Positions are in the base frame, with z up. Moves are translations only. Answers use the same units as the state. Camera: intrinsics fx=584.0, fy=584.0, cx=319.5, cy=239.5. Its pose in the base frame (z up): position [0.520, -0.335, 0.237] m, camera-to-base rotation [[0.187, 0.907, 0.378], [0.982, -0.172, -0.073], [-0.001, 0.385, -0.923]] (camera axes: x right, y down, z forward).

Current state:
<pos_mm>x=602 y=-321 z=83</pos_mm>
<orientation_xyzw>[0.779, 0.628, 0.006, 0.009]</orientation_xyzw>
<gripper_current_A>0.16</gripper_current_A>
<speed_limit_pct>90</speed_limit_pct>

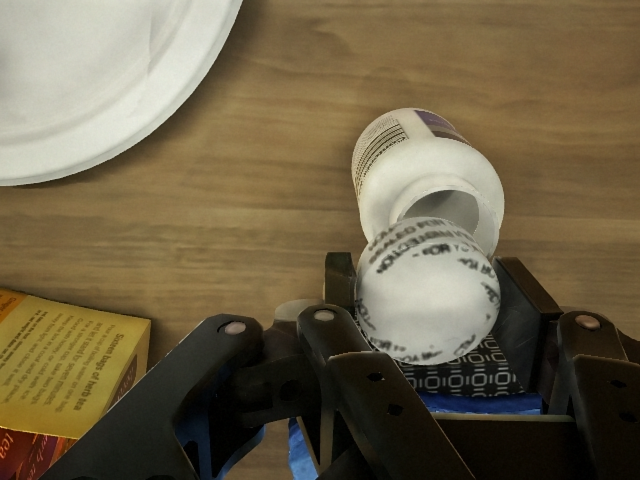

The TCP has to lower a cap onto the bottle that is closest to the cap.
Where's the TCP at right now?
x=602 y=-321 z=83

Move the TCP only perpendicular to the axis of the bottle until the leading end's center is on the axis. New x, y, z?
x=593 y=-312 z=83

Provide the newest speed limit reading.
90%
